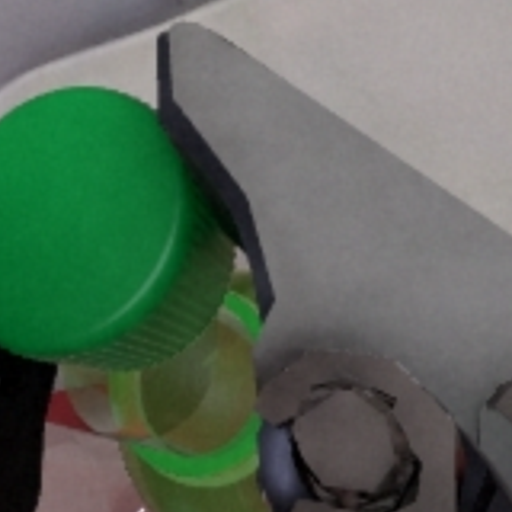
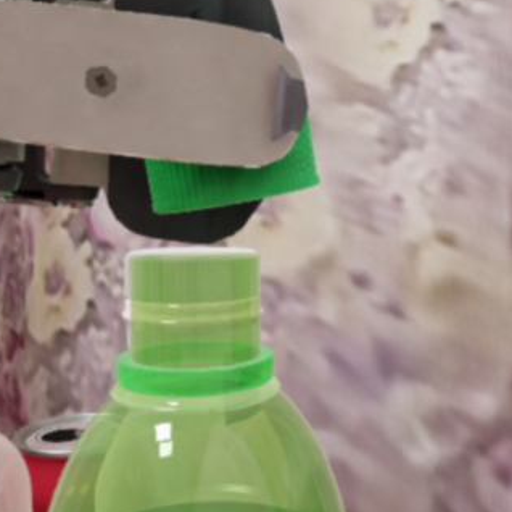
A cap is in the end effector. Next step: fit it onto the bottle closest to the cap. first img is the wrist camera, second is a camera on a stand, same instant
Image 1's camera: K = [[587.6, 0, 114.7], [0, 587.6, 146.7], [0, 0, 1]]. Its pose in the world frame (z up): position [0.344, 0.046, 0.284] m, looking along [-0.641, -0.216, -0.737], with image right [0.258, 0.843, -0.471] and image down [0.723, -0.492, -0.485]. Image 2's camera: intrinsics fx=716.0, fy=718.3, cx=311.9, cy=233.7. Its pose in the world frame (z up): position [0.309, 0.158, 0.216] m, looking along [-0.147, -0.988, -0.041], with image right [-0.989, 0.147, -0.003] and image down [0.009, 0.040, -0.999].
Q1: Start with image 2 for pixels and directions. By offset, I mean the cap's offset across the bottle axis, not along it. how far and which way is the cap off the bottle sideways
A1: 8.2 mm right
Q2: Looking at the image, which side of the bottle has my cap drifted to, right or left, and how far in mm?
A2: Right, 8.2 mm
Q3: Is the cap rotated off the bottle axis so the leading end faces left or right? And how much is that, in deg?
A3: Right, 10°
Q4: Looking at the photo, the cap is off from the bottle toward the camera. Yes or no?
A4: Yes
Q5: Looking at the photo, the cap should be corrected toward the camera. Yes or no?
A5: No
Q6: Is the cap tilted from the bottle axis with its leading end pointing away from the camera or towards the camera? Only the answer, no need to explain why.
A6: Away
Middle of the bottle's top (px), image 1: [186, 371]
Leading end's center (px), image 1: [122, 249]
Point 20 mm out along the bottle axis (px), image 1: [132, 343]
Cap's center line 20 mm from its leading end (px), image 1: [54, 207]
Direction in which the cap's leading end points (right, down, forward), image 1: [0.38, 0.37, 0.85]
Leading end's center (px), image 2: [238, 198]
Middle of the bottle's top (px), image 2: [196, 353]
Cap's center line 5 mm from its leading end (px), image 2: [233, 172]
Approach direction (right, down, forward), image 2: [0.00, 1.00, 0.04]
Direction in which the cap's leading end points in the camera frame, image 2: [0.17, 0.98, 0.12]
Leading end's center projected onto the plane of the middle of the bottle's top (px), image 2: [239, 359]
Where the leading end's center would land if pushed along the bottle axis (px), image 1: [203, 311]
